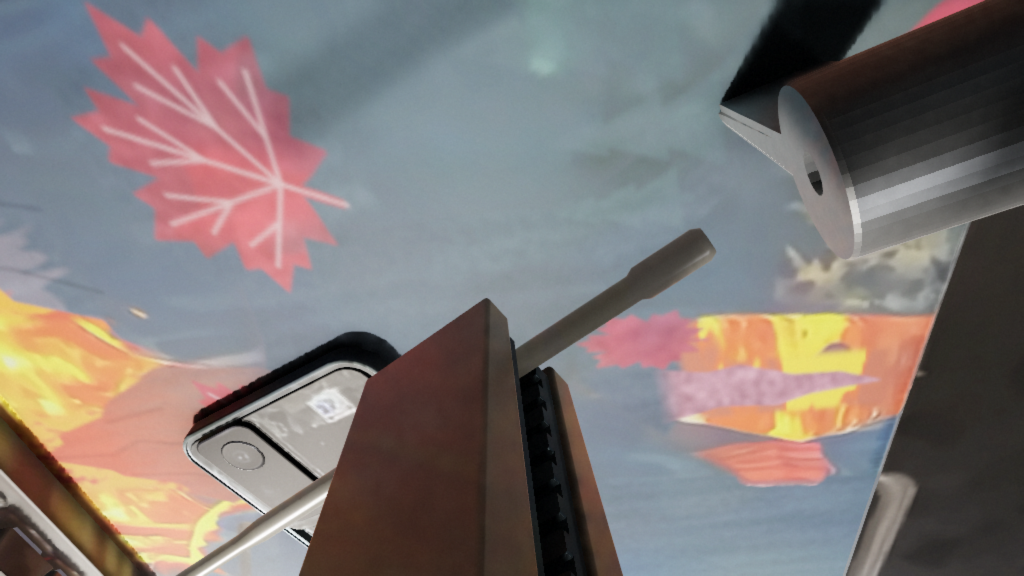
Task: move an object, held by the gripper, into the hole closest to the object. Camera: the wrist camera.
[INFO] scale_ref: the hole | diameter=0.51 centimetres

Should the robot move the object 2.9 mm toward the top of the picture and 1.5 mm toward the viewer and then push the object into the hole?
No. Swing the object's tail end 14.1° toward the top of the picture, pivoting on its leading end. Then make that move, and guide it straight in.
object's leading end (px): [708, 239]
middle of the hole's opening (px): [812, 173]
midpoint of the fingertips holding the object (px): [468, 398]
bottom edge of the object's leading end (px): [719, 255]
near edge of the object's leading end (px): [709, 239]
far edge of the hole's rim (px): [807, 176]
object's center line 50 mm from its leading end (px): [384, 449]
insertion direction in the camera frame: [0.90, -0.33, -0.28]
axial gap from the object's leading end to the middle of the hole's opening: 12.2 mm
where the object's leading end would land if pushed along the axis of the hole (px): [819, 200]
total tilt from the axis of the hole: 14.2°
